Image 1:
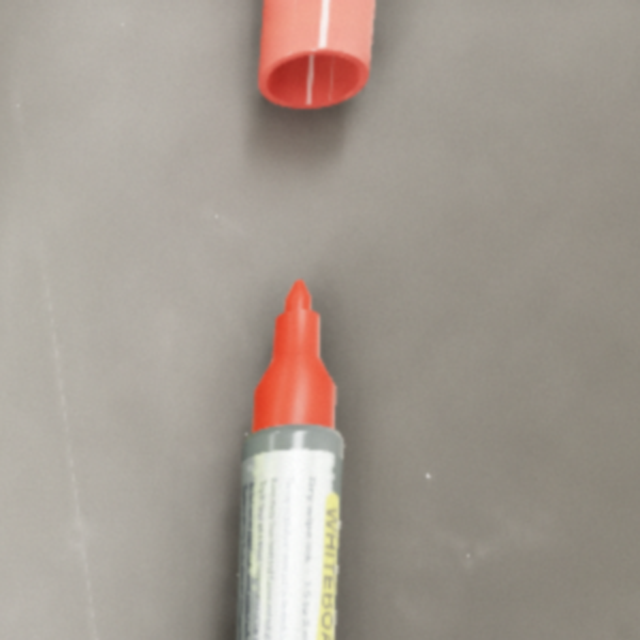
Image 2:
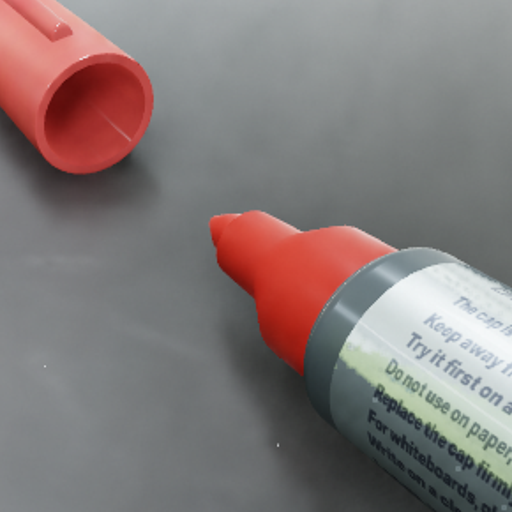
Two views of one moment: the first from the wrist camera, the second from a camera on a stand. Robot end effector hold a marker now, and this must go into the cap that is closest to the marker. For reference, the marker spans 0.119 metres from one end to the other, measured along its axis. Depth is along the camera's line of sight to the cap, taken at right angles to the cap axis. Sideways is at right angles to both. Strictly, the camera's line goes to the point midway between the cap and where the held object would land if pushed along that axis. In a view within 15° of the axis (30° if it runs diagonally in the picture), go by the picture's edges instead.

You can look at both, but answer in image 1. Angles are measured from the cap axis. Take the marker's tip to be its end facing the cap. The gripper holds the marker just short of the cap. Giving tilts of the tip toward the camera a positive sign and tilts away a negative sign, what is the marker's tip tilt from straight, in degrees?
-7.5°
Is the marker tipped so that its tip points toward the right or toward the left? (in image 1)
Its tip points toward the left.
